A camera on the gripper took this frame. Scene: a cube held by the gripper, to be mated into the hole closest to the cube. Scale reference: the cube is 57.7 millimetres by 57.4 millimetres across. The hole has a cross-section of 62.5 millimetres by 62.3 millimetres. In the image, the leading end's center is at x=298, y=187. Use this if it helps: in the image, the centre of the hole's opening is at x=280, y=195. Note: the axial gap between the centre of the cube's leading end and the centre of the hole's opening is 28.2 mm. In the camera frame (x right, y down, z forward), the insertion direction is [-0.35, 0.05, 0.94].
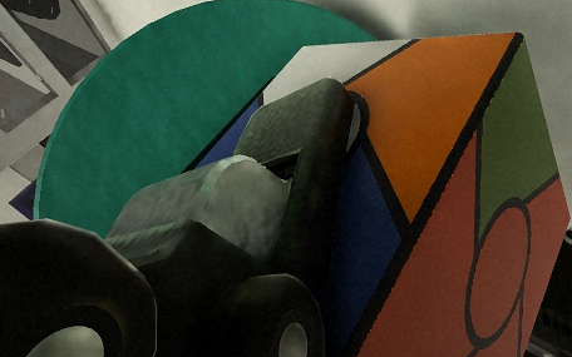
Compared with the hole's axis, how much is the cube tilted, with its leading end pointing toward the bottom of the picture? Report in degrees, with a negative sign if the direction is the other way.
-8
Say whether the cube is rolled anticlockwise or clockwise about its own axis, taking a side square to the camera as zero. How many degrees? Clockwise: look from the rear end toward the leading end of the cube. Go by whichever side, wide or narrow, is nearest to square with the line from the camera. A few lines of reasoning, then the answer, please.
Across its leading end, its midline runs from x=232, y=278 to x=351, y=115
Square to the camera, that would run from x=256, y=287 to x=335, y=98
So it's rolled about 18° clockwise
=> 18° clockwise
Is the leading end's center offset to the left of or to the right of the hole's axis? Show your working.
Leading end at x=298, y=187, hole at x=280, y=195
Gap along the axis ≈ 28.2 mm
Pushed straight in, it lands at x=277, y=177
Its miss has a component of 3.1 px to the left
Scale that way ≈ 2.73 px/mm
Offset = 3.1 / 2.73 = 1.1 mm
=> Left
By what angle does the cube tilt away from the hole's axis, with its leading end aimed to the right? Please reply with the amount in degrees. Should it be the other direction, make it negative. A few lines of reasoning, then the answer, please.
Leading end at x=298, y=187
50 mm back along its center line: x=460, y=254
If it were straight, that would be at x=381, y=229
The difference has a component of 92.4 px to the right
At about 4.96 px/mm, that's 92.4 / 4.96 = 18.6 mm
Its rear end leans asin(18.6 / 50) = 22° that way, so its leading end points to the left
=> -22
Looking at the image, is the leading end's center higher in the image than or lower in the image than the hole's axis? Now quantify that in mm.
6.6 mm higher
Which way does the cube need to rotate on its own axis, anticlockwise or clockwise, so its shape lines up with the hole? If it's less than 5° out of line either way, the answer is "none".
none
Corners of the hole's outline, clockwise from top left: x=274, y=74, x=388, y=183, x=287, y=319, x=144, y=211
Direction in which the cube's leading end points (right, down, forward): [-0.67, -0.11, 0.74]
